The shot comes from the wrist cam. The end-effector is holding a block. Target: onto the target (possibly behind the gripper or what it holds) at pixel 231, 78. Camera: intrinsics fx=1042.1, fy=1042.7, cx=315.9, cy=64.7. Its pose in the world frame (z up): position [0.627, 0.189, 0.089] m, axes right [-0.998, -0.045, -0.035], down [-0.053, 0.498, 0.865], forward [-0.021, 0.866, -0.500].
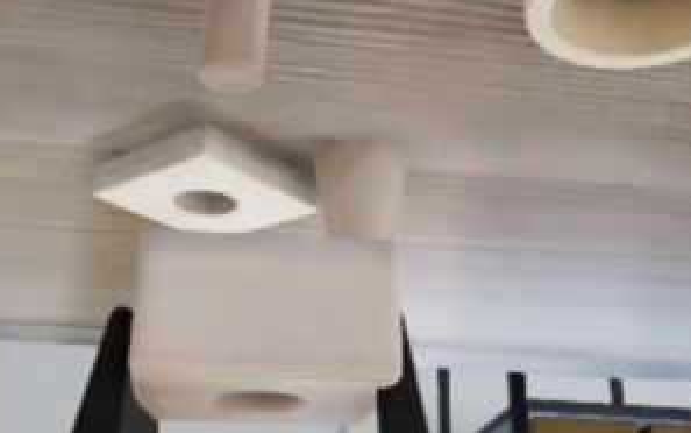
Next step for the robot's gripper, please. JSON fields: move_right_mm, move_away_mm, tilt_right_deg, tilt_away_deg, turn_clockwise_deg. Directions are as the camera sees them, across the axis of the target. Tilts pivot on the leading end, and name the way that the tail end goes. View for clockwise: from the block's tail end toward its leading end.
{"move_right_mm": -5.9, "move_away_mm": -6.2, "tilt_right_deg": -2, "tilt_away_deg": -1, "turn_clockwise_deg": 0}
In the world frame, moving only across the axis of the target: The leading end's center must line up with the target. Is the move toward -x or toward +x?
+x
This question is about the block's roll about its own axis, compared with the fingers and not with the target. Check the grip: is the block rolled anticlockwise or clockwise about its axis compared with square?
Clockwise
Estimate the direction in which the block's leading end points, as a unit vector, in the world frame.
[0.03, -0.01, -1.00]
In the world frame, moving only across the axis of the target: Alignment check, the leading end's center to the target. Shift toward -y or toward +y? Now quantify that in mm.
-y, 6 mm
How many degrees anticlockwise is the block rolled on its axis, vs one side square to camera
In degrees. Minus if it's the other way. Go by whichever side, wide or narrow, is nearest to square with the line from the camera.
-4
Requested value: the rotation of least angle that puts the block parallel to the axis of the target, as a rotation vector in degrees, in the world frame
[1, 2, 0]
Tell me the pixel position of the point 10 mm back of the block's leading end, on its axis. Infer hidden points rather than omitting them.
(260, 352)
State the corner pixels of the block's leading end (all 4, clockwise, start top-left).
(140, 227), (402, 239), (361, 309), (144, 301)
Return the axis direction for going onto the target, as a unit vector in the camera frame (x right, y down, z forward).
[0.03, -0.87, 0.50]
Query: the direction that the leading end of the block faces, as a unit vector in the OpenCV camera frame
[0.00, -0.87, 0.49]
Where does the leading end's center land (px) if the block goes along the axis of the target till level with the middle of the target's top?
(273, 103)
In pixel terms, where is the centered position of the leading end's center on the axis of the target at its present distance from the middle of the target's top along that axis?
(216, 253)
